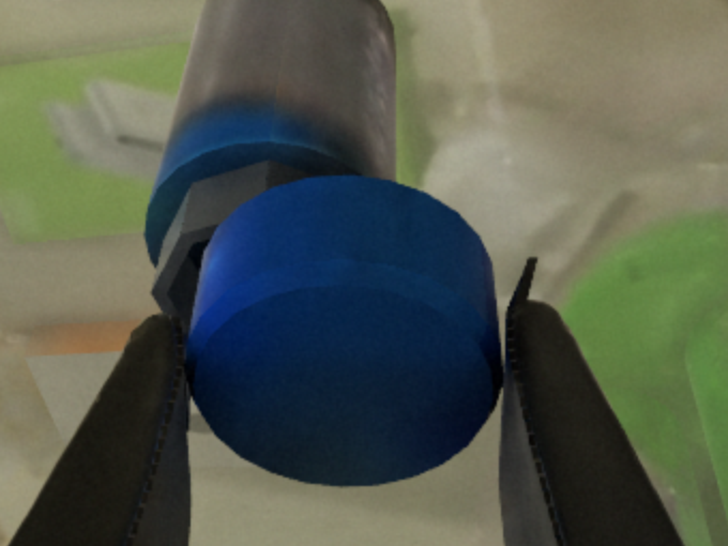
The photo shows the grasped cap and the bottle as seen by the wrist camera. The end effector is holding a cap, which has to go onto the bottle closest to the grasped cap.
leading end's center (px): [347, 285]
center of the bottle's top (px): [262, 298]
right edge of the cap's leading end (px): [493, 297]
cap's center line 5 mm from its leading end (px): [345, 336]
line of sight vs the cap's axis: 50 degrees
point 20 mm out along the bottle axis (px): [233, 523]
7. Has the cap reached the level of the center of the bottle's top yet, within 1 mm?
no
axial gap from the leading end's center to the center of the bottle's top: 3.1 mm
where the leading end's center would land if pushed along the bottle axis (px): [348, 256]
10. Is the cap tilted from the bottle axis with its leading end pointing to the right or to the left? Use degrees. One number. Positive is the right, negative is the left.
0
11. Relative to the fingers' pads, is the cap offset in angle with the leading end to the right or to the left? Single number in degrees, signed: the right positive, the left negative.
0
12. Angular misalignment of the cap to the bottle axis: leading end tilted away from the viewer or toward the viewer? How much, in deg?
1 degree toward
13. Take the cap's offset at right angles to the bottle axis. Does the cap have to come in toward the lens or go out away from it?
out
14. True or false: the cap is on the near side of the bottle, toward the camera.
True
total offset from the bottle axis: 9.7 mm
